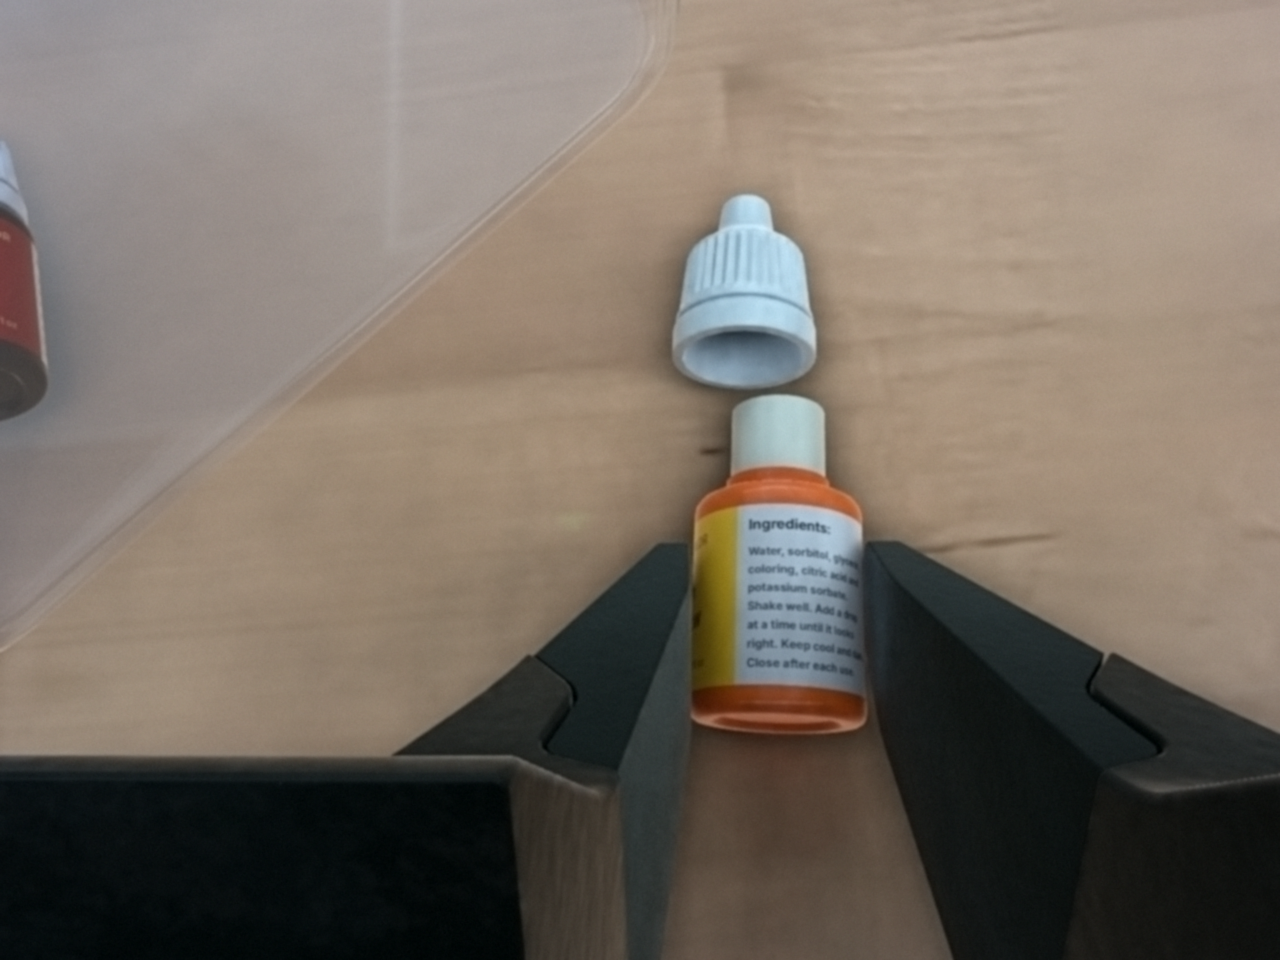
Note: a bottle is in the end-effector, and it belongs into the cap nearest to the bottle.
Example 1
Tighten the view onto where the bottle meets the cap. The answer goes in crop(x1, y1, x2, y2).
crop(540, 210, 1080, 750)
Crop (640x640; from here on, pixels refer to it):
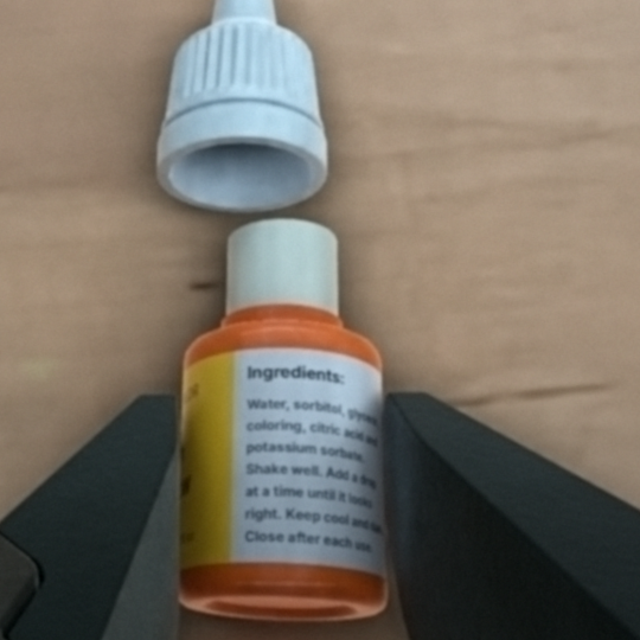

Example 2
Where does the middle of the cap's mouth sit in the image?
(241, 177)

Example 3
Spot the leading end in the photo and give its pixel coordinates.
(282, 242)

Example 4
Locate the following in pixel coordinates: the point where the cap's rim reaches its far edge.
(241, 207)

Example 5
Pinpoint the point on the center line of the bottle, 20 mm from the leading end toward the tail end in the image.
(281, 435)

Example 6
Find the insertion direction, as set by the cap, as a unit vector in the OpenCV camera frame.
[0.05, -0.94, 0.33]

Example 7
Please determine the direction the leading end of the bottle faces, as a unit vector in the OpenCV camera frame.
[0.05, -0.94, 0.35]

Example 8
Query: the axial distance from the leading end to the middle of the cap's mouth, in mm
6.5

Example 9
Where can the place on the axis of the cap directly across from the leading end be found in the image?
(240, 235)

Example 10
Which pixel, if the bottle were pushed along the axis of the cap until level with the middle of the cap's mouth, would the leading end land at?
(282, 184)

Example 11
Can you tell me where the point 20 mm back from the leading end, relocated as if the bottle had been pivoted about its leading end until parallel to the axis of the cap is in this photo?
(281, 436)

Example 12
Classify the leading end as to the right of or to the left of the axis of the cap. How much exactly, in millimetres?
4.2 mm right

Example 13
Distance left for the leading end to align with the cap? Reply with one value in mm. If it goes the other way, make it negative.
4.2

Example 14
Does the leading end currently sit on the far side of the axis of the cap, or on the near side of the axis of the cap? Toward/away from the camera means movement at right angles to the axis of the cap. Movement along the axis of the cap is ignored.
far side

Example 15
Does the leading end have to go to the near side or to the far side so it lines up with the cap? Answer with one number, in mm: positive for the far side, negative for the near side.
-1.6

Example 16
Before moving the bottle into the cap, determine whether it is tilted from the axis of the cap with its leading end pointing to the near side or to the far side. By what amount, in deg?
0.9 degrees to the far side

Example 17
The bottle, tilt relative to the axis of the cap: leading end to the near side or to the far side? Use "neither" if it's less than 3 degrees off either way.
neither

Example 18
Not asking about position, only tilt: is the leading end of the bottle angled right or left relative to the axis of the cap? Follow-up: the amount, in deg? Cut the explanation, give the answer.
0.0 degrees
